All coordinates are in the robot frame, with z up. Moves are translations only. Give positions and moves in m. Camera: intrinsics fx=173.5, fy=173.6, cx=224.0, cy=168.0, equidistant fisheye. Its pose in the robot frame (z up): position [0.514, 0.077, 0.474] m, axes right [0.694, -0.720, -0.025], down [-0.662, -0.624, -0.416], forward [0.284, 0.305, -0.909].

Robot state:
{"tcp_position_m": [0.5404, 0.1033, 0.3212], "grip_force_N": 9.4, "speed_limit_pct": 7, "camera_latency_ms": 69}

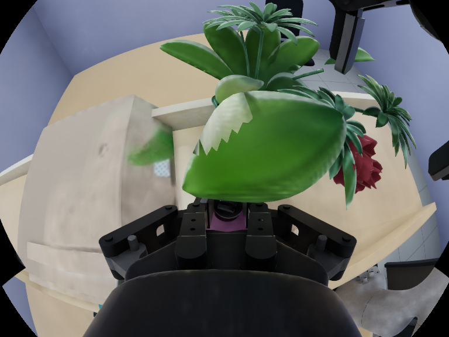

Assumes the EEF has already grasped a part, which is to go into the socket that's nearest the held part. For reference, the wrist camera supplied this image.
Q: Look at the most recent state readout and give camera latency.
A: 69 ms
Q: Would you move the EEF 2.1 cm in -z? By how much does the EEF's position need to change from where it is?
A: [0.0000, 0.0000, -0.0210]
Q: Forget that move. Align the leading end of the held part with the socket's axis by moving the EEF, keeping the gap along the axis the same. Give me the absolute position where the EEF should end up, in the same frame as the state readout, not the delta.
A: [0.5395, 0.1049, 0.3212]
